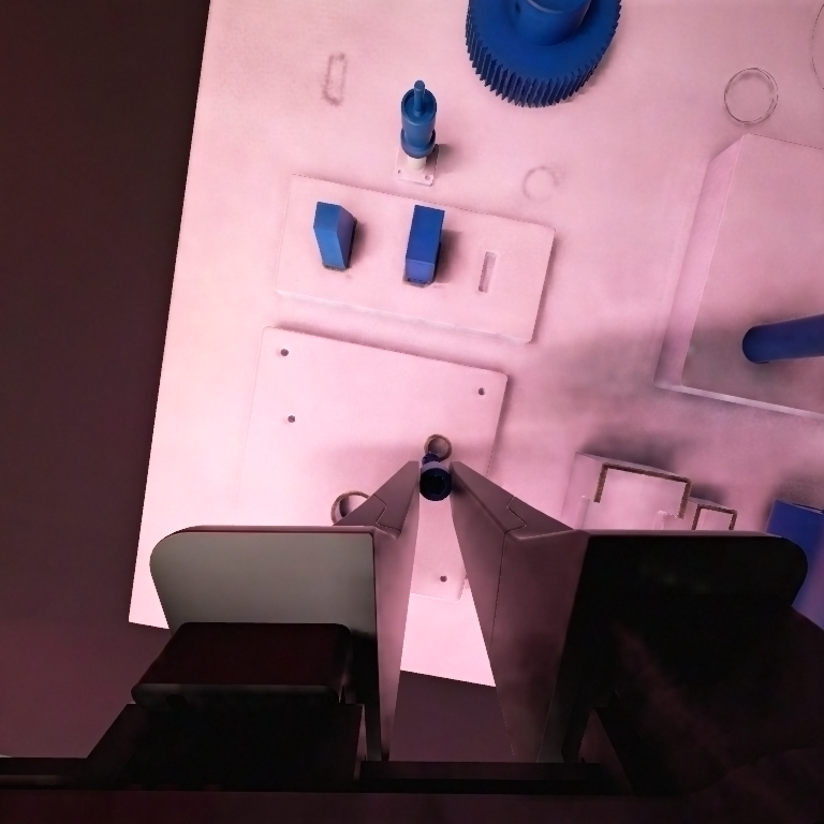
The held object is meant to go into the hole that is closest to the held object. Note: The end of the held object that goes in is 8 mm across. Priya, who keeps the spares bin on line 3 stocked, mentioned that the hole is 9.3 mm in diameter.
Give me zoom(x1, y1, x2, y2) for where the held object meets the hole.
zoom(380, 390, 490, 500)
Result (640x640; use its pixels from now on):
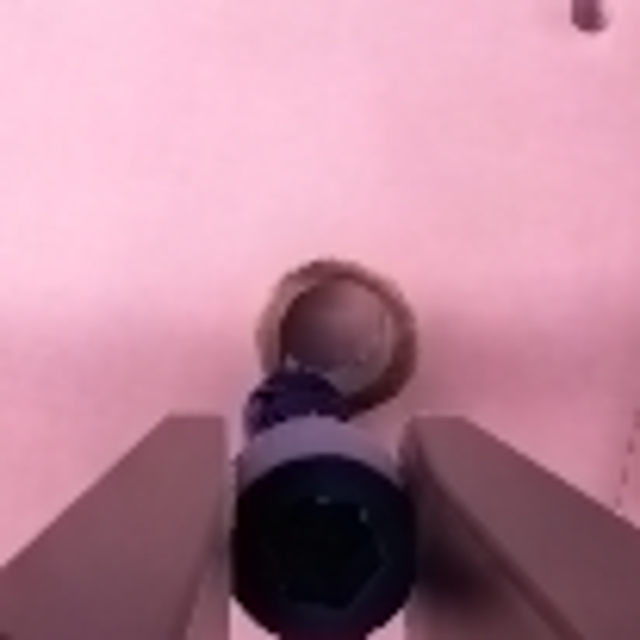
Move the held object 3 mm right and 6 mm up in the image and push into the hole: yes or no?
No. Swing the held object's tail end 3 degrees up in the image, pivoting on its leading end. Then make that move, and guide it straight in.
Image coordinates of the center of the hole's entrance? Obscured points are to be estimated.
x=337, y=338
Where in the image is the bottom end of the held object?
x=294, y=416
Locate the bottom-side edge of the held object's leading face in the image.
x=294, y=467
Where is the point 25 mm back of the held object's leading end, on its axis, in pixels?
x=318, y=535
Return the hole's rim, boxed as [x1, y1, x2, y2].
[277, 280, 396, 397]
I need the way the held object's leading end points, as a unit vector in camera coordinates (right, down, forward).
[0.00, -0.13, 0.99]
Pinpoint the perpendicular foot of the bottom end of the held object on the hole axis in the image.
x=339, y=342
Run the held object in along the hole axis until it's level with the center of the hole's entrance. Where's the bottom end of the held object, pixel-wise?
x=293, y=411
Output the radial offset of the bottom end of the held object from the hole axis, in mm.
7 mm
